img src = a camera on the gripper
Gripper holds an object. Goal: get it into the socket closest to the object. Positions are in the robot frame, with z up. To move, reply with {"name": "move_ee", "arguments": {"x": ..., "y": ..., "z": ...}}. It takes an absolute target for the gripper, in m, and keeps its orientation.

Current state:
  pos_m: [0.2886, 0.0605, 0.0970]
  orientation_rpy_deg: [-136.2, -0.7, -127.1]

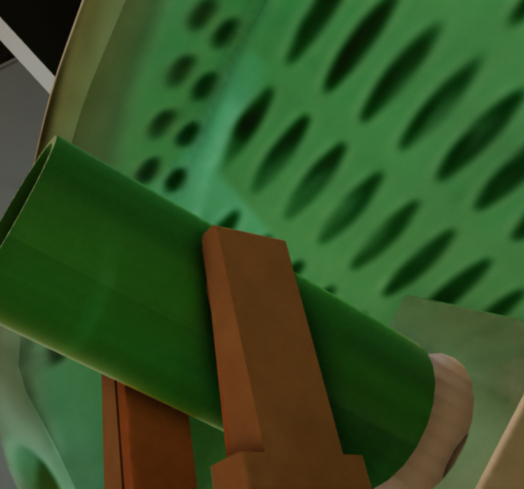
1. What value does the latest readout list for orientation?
[-136.2, -0.7, -127.1]
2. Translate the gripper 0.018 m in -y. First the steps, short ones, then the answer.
Now at [0.2886, 0.0605, 0.0970]
Move by [0.0000, -0.0180, 0.0000]
x: 0.2886 + 0.0000 = 0.2886
y: 0.0605 - 0.0180 = 0.0425
z: 0.0970 + 0.0000 = 0.0970
=> {"name": "move_ee", "arguments": {"x": 0.2886, "y": 0.0425, "z": 0.0970}}
